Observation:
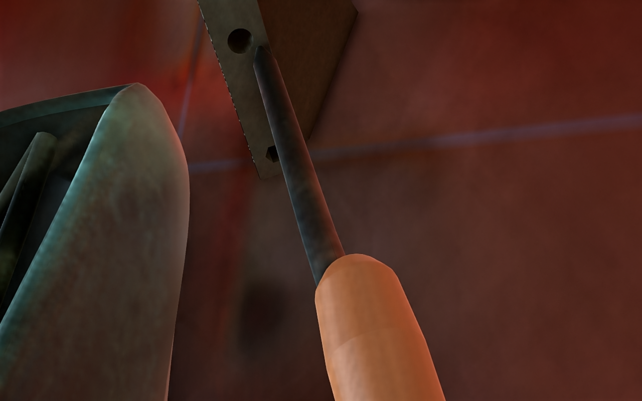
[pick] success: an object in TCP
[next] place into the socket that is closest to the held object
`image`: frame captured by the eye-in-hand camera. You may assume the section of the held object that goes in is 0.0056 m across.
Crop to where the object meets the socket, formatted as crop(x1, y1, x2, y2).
crop(180, 0, 310, 130)
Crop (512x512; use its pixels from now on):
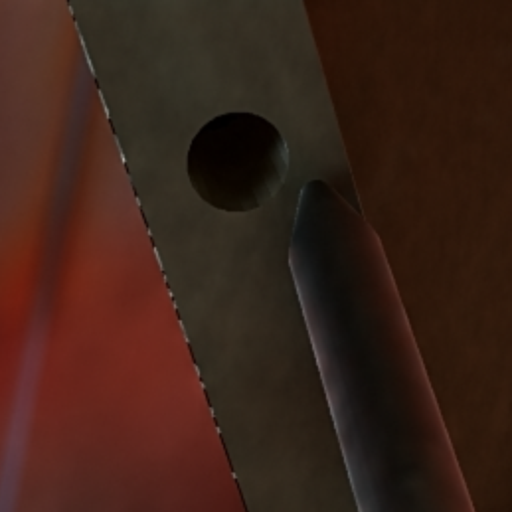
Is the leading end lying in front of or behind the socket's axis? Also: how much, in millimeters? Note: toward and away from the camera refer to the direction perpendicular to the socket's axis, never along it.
behind, 3.5 mm
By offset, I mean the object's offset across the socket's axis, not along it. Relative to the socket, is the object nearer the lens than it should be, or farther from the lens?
Farther
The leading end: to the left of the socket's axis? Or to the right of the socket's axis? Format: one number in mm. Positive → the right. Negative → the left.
3.6
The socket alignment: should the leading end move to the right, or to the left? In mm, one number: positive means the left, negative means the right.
3.6
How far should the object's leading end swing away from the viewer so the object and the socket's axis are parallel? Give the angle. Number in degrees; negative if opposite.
4
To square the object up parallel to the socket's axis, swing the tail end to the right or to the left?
right
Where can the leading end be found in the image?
[316, 194]
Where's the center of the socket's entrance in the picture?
[238, 162]
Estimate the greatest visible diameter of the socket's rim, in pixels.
103 px
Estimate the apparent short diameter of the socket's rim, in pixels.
99 px
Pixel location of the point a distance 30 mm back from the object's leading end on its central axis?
[392, 459]
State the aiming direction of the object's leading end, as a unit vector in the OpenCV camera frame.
[-0.21, -0.66, 0.73]
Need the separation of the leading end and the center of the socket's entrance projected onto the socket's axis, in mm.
1.0 mm
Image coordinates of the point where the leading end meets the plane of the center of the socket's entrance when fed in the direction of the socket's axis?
[313, 188]
